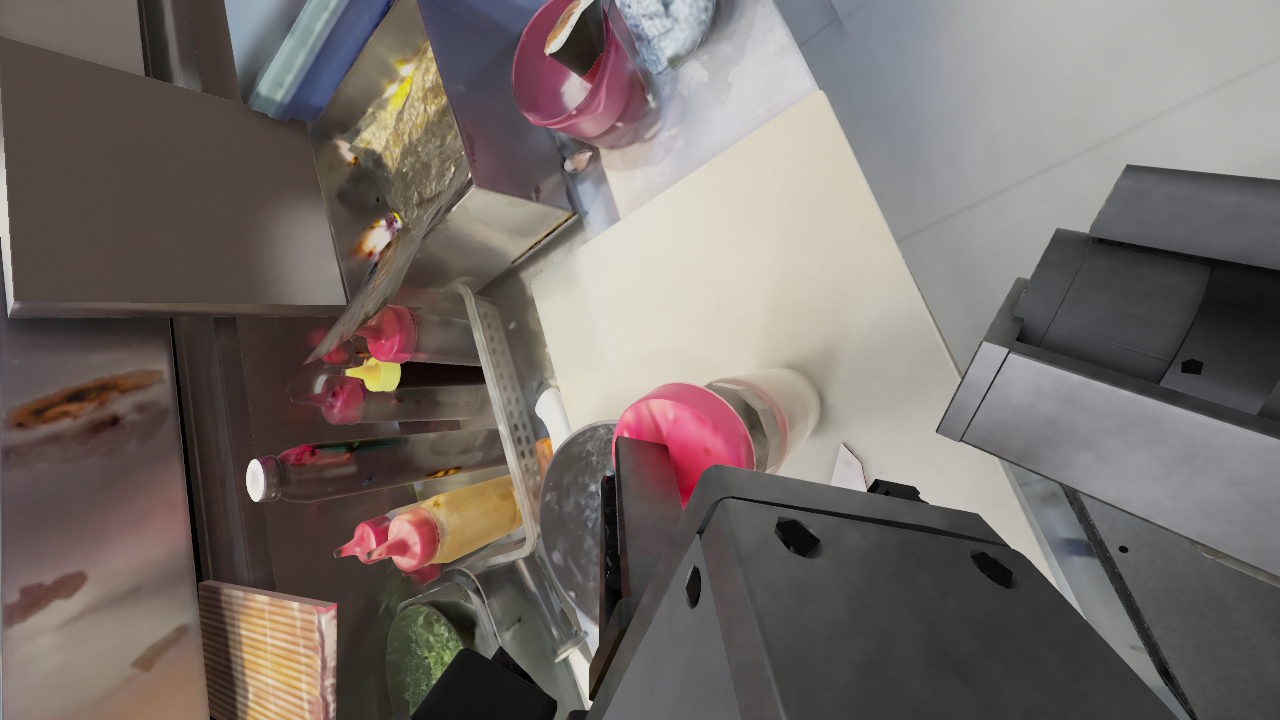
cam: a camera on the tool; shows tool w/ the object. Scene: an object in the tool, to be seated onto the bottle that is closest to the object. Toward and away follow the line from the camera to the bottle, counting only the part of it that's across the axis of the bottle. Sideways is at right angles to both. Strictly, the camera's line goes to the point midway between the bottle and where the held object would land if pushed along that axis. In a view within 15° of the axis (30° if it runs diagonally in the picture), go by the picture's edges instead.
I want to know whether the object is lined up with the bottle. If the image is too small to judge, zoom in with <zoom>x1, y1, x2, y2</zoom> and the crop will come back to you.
<zoom>570, 310, 860, 600</zoom>
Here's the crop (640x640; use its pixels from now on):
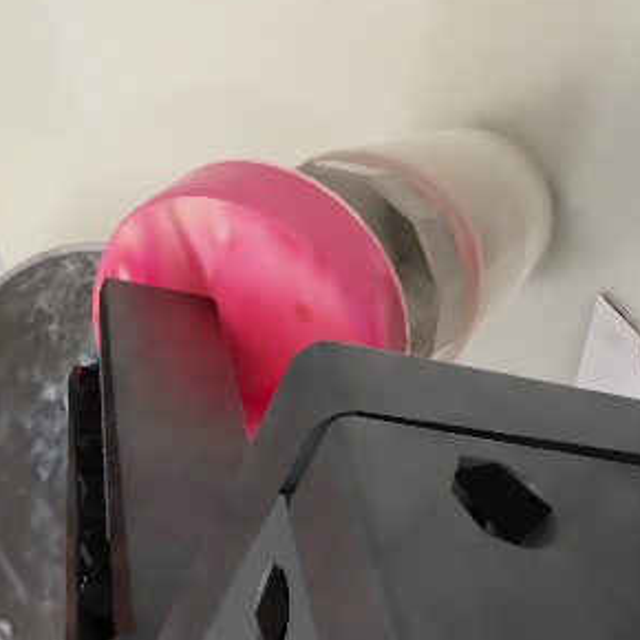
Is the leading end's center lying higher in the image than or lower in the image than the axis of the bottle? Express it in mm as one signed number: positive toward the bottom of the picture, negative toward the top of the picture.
0.3
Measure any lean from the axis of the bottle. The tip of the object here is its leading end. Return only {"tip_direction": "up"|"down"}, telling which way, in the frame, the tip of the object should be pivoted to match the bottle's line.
{"tip_direction": "down"}
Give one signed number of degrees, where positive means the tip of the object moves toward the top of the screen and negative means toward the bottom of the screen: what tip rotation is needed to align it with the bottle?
-10
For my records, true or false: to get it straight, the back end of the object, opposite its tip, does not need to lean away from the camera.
True
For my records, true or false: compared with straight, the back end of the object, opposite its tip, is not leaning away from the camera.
False
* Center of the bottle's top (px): (318,288)
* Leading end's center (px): (262,309)
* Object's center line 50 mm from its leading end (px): (104,421)
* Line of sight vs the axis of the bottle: 25 deg
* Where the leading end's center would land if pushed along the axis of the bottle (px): (316,290)
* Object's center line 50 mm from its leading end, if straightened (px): (120,358)
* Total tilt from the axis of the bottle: 13 deg
